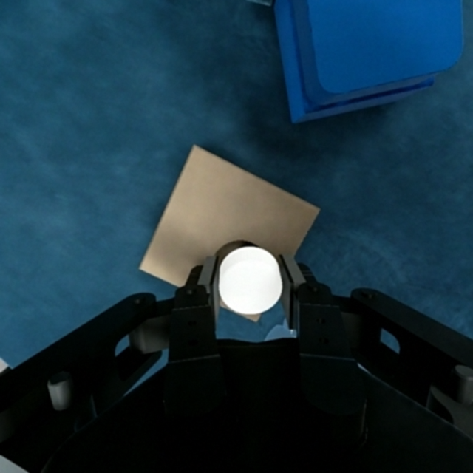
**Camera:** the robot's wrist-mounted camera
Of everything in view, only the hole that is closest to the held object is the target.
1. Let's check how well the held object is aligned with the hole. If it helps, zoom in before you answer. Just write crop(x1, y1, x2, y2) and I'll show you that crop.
crop(160, 200, 290, 330)
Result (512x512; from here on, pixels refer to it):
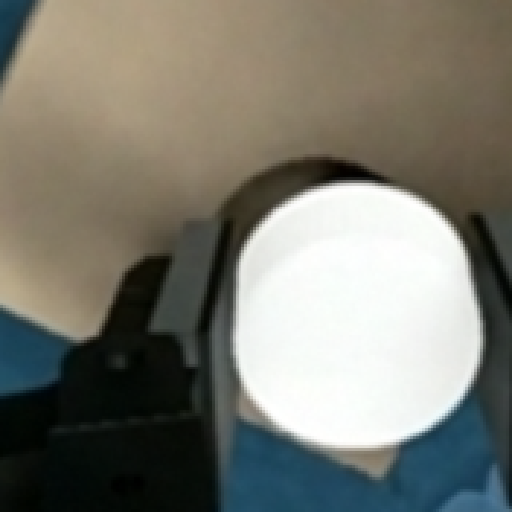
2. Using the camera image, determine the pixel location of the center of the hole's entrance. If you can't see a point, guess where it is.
(316, 270)
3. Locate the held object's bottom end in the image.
(353, 289)
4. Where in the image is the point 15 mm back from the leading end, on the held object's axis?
(358, 351)
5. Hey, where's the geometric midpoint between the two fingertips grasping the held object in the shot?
(354, 302)
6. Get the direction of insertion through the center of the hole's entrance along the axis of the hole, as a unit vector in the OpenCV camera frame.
[0.00, -0.23, 0.97]
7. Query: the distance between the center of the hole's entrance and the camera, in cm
16.7 cm
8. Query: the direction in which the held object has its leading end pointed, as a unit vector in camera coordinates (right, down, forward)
[0.00, -0.39, 0.92]
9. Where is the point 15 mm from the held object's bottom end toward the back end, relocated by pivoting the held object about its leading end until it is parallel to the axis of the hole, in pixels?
(357, 332)
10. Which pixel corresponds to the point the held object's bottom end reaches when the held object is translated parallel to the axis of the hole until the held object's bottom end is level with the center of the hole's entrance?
(350, 267)
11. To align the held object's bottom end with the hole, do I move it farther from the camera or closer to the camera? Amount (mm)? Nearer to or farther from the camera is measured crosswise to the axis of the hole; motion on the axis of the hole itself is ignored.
farther, 0.2 mm
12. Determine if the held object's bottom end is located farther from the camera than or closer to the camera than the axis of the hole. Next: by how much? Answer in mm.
closer, 0.2 mm
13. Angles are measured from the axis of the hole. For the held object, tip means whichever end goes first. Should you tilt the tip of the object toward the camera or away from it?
away
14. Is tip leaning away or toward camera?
toward
